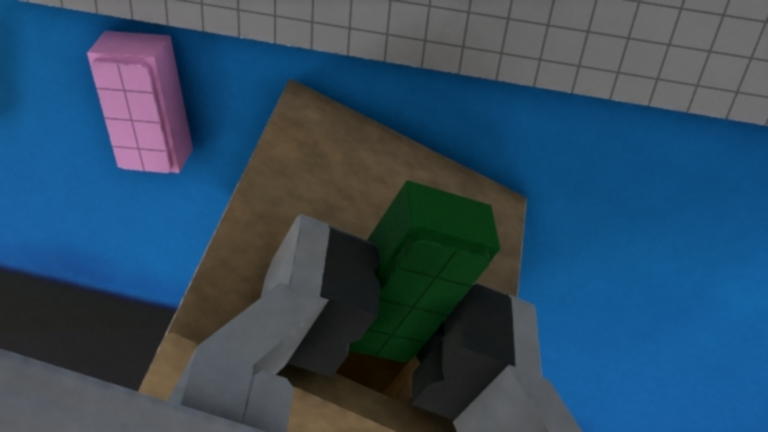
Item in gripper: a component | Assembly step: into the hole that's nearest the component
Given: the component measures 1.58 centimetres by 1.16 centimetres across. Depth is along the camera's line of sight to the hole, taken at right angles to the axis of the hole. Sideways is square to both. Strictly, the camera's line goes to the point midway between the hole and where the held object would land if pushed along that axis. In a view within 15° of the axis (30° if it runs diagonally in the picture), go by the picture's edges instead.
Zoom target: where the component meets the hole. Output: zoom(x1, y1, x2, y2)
zoom(180, 142, 470, 432)
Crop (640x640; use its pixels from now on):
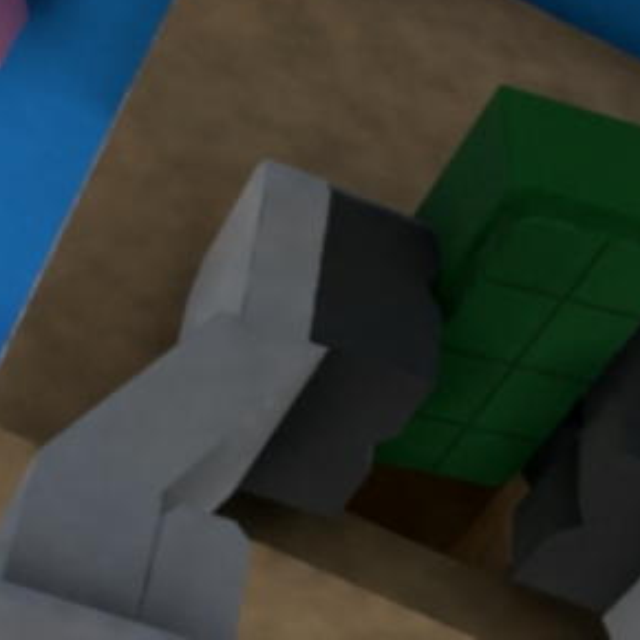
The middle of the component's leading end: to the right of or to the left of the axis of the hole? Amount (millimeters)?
Left, 2 mm
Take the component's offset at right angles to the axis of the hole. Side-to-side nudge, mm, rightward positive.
2 mm
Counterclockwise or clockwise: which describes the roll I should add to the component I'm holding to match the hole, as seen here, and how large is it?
Clockwise, 15°.
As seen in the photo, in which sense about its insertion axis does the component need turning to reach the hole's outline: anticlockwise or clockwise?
clockwise
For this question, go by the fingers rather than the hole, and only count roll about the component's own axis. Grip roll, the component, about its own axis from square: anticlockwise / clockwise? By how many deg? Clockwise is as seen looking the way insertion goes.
Anticlockwise, 8°
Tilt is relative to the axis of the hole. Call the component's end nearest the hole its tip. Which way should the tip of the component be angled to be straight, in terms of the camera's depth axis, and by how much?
Away from the camera, 2°
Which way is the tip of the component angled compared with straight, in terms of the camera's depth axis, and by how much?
Toward the camera, 2°
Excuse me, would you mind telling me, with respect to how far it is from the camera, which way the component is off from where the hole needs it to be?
Too far from the camera
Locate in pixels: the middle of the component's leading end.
(418, 424)
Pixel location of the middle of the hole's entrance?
(422, 467)
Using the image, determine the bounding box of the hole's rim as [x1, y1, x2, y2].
[296, 353, 538, 586]
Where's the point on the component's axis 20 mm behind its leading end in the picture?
(531, 271)
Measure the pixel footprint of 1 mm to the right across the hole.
12.3
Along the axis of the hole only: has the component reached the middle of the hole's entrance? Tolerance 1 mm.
No
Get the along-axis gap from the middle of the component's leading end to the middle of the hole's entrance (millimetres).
3 mm
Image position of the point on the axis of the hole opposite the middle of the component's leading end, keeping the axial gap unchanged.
(438, 447)
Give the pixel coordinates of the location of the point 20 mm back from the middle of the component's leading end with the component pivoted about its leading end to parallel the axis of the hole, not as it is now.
(530, 277)
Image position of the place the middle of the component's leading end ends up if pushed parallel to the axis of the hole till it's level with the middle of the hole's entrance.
(403, 443)
